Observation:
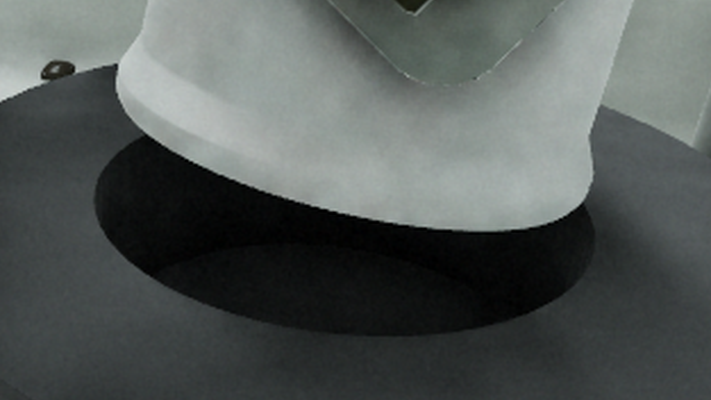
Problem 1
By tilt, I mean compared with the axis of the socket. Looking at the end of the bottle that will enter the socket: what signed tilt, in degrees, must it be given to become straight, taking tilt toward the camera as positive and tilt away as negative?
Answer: -7°
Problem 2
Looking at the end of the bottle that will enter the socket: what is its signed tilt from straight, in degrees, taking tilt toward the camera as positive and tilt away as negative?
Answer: 7°
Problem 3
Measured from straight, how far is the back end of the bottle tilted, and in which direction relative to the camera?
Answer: 7°, away from the camera
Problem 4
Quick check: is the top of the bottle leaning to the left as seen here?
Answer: No.
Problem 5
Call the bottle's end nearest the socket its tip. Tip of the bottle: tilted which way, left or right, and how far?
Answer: 8° to the left
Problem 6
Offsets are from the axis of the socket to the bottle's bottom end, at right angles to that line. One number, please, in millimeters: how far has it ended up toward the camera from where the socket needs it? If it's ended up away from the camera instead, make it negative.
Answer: -1.1 mm
